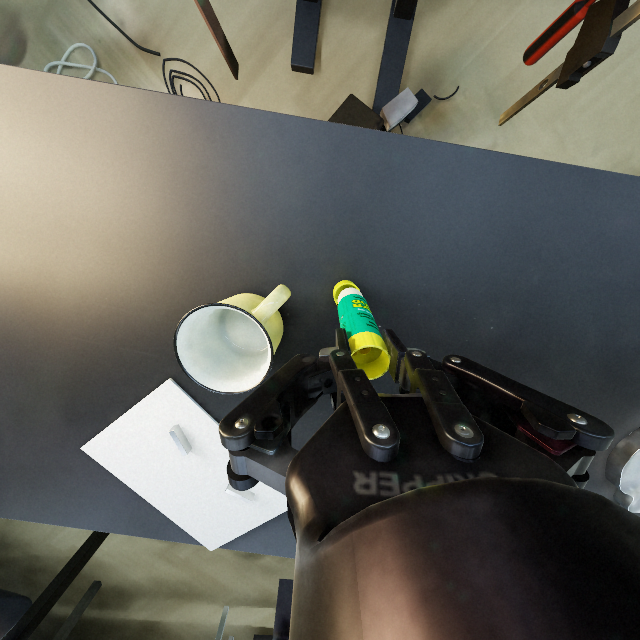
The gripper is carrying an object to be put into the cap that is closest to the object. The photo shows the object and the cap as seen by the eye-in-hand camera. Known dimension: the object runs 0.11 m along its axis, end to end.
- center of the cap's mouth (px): (347, 296)
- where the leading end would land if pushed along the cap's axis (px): (348, 296)

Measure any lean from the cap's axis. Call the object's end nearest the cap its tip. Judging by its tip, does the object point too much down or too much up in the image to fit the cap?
up
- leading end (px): (349, 298)
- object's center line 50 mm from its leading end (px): (356, 320)

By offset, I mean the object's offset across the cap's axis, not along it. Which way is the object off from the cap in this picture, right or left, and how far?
Right, 1.8 mm

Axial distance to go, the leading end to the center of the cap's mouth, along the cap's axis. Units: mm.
Unclear from nearly end-on: about 4 to 31 mm. A look from the side would settle it.
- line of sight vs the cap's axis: 12°
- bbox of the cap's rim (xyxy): [335, 284, 359, 308]
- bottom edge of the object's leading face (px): (349, 308)
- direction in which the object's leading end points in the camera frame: [0.00, -0.48, 0.88]
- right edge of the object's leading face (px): (361, 298)
